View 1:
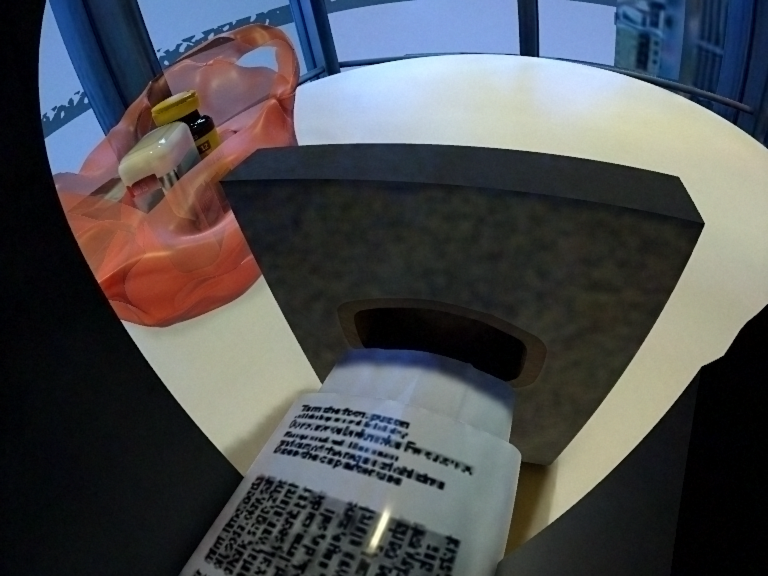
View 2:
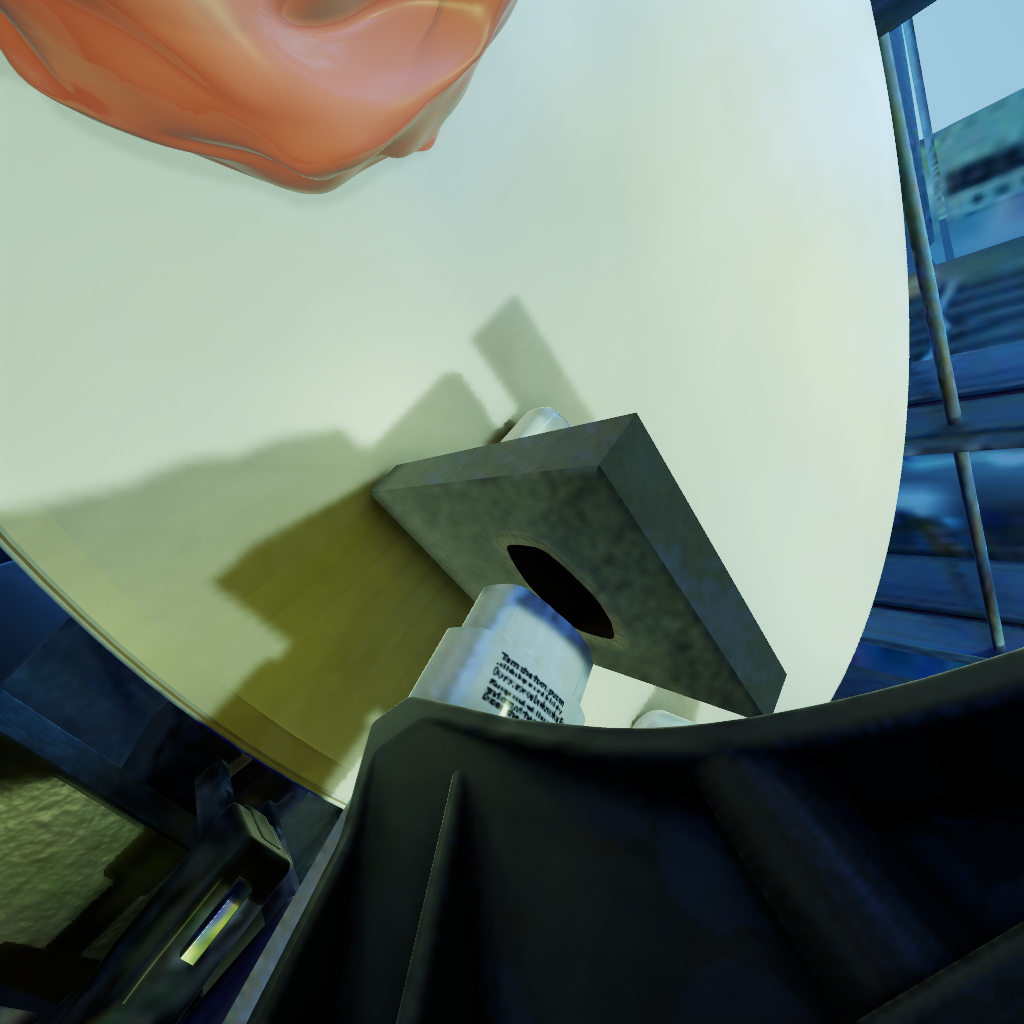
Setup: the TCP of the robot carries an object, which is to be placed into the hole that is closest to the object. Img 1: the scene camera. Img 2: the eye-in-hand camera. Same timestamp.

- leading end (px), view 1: [423, 392]
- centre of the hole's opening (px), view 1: [437, 348]
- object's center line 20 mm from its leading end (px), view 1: [394, 468]
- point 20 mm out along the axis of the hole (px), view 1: [413, 423]
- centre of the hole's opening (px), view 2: [561, 593]
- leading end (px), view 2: [539, 628]
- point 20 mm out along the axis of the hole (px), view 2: [524, 650]
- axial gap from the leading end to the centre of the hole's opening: 12 mm
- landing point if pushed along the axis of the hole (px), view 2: [562, 593]
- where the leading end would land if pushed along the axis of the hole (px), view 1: [438, 347]

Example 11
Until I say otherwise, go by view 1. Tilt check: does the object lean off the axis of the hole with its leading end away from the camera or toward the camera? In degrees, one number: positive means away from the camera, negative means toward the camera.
+13

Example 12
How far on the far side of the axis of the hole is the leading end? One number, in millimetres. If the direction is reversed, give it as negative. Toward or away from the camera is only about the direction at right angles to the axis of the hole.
0

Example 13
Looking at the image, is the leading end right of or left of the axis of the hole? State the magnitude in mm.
0 mm

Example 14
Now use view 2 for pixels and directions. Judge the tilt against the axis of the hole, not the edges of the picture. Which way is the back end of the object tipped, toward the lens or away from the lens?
Toward the lens

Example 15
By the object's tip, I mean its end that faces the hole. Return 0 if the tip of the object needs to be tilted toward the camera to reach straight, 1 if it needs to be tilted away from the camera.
0
